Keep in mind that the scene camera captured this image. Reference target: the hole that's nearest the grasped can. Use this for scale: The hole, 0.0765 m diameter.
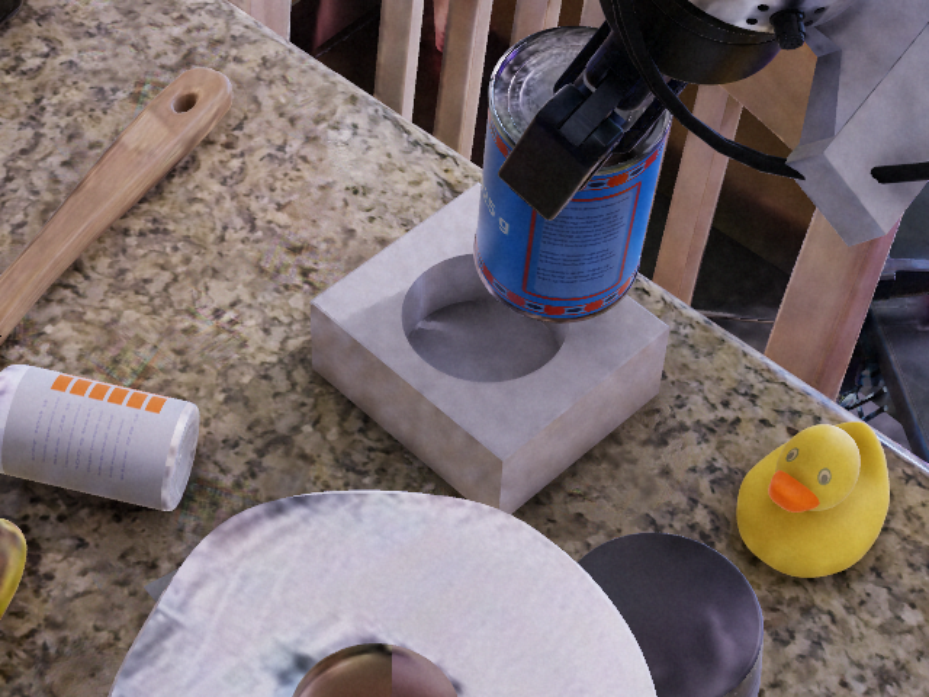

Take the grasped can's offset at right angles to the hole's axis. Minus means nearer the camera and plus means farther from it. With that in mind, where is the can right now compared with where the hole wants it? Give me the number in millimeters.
+14.9 mm

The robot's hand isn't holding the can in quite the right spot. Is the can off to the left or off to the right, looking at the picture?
It's off to the right.

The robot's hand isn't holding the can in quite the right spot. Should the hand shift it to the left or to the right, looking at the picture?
It should shift it to the left.

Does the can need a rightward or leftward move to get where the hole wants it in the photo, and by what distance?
Leftward, 29.8 mm

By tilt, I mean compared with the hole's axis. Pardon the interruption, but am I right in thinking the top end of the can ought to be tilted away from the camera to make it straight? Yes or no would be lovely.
Yes

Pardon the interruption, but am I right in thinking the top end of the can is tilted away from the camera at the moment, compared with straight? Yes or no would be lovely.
No

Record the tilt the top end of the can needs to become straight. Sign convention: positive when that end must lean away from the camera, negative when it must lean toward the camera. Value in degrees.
7°

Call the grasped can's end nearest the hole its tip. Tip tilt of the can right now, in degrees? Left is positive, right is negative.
+2°

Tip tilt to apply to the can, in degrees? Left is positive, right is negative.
-2°

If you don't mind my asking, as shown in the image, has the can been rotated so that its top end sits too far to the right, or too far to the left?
Its top end sits 2° too far to the right.
